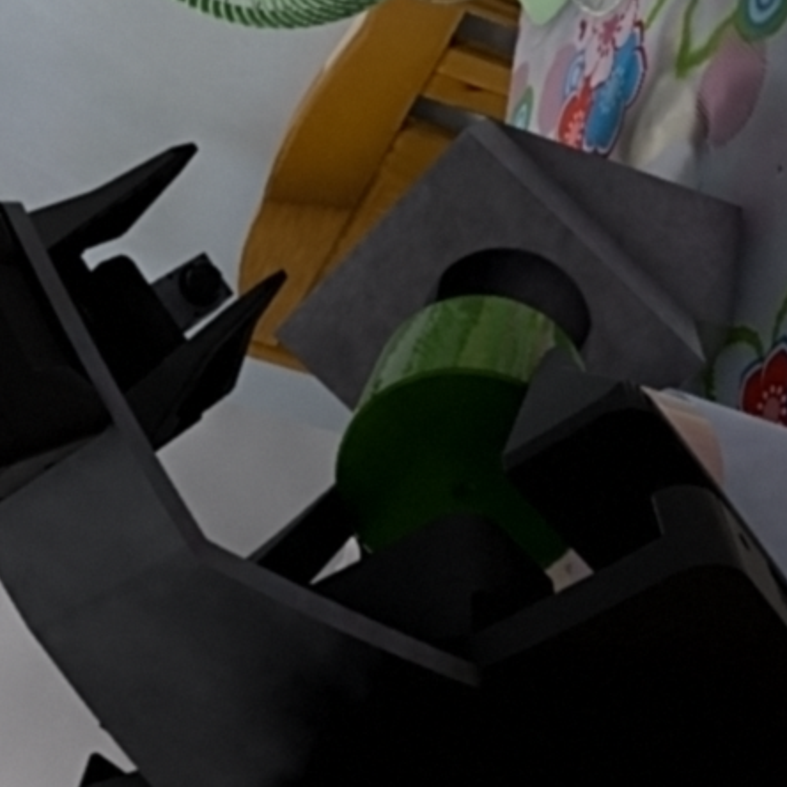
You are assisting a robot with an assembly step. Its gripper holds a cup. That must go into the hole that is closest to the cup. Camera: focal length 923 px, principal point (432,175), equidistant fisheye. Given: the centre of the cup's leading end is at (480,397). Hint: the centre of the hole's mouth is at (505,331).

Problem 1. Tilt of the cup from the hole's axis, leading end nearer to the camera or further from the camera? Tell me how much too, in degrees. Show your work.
Leading end at (480,397)
30 mm back along its center line: (469,454)
If it were straight, that would be at (460,449)
The difference has a component of 1.6 px further from the camera
At about 4.23 px/mm, that's 1.6 / 4.23 = 0.4 mm
Its back end leans asin(0.4 / 30) = 1° that way, so its leading end points nearer to the camera
=> nearer, 1°

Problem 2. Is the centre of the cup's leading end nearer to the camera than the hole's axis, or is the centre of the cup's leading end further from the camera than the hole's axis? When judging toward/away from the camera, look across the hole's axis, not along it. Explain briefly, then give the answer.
Leading end at (480,397), hole at (505,331)
Gap along the axis ≈ 61.2 mm
Pushed straight in, it lands at (508,324)
Its miss has a component of 7.2 px nearer to the camera
Scale that way ≈ 3.13 px/mm
Offset = 7.2 / 3.13 = 2.3 mm
=> nearer

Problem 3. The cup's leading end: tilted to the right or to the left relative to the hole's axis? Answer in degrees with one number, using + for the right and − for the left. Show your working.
Leading end at (480,397)
30 mm back along its center line: (469,454)
If it were straight, that would be at (460,449)
The difference has a component of 10.8 px to the right
At about 4.76 px/mm, that's 10.8 / 4.76 = 2.3 mm
Its back end leans asin(2.3 / 30) = 4° that way, so its leading end points to the left
=> -4

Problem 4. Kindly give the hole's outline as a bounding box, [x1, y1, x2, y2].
[420, 247, 591, 411]

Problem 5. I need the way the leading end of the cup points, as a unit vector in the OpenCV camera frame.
[0.12, -0.17, 0.98]

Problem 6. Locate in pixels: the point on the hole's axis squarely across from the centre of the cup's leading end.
(477,406)
